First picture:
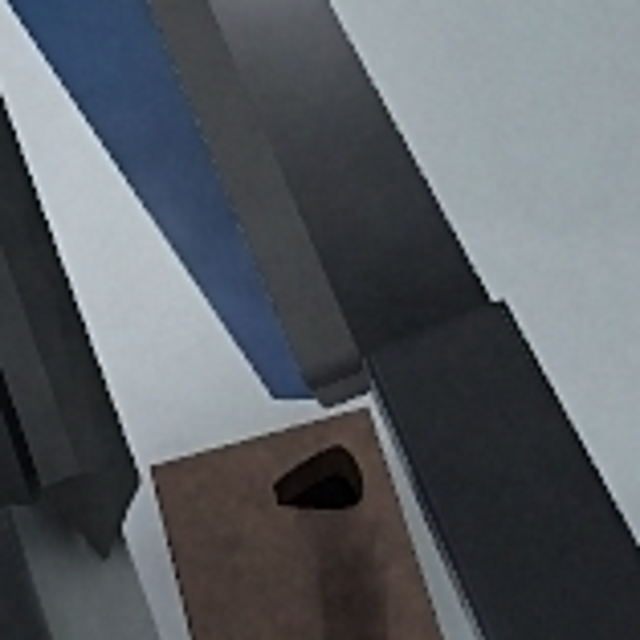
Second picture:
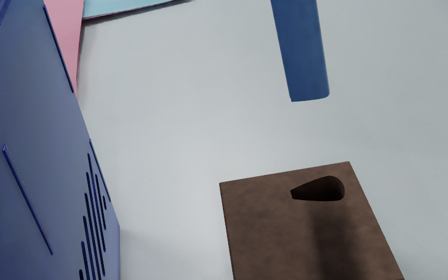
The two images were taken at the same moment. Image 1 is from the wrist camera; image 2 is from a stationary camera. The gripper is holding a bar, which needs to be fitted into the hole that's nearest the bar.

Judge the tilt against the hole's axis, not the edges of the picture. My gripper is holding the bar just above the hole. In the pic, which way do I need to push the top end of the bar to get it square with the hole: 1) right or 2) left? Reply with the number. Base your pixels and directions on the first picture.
1
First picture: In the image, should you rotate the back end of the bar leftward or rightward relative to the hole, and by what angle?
Rightward, 6.3°
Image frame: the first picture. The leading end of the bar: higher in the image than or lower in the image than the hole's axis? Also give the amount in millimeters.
Higher, 12.8 mm
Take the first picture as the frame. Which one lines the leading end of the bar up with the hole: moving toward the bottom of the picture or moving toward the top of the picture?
Down
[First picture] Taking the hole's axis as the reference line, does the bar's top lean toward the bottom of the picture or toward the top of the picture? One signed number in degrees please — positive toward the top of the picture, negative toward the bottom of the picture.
-1.3
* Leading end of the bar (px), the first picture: (303, 382)
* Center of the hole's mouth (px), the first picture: (318, 483)
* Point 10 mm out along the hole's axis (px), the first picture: (317, 473)
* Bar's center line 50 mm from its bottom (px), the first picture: (262, 306)
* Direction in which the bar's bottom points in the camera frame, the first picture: [0.22, 0.39, 0.89]
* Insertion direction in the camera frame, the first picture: [0.12, 0.42, 0.90]
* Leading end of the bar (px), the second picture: (309, 94)
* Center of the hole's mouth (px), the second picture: (317, 190)
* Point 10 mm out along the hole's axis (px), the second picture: (316, 167)
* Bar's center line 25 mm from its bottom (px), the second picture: (297, 25)
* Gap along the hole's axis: 29.8 mm
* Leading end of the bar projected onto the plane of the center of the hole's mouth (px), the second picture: (312, 165)
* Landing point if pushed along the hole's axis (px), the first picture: (306, 420)
